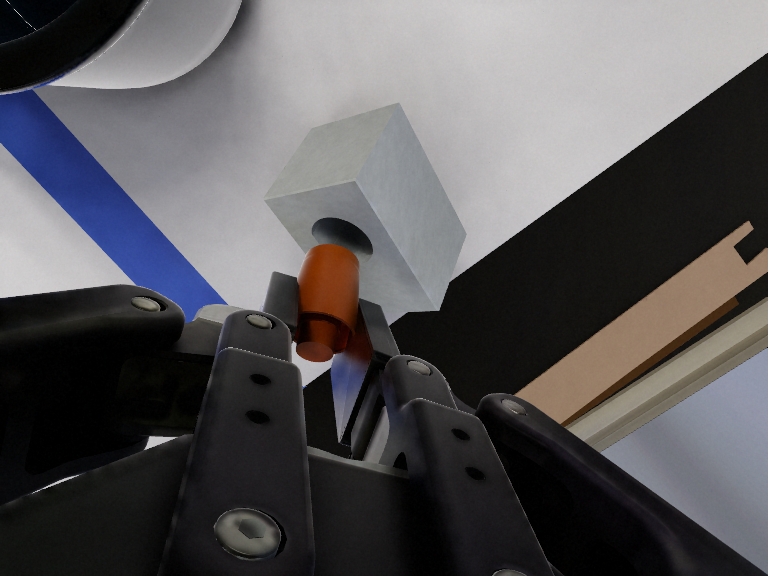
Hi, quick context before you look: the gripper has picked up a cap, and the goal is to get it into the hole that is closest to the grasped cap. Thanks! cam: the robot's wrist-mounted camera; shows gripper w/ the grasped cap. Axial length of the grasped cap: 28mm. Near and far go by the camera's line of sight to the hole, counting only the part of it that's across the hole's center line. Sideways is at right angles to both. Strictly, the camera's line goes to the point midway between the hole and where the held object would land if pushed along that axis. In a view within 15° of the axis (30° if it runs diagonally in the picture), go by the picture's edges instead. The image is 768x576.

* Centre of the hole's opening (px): [341, 242]
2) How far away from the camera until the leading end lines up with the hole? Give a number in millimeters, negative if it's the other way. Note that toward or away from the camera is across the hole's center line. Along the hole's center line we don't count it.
+3.0
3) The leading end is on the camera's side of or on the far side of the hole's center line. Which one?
Camera's side
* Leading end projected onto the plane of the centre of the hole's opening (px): [346, 236]
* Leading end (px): [332, 262]
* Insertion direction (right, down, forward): [0.33, -0.75, 0.57]
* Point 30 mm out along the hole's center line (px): [296, 325]
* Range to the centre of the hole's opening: 16.0 cm
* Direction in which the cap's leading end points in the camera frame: [0.09, -0.77, 0.63]
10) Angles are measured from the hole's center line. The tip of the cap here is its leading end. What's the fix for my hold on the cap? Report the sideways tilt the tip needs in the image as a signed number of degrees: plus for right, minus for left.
12.7°
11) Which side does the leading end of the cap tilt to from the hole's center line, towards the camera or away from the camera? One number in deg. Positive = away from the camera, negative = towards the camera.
+6.7
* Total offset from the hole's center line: 3.1 mm
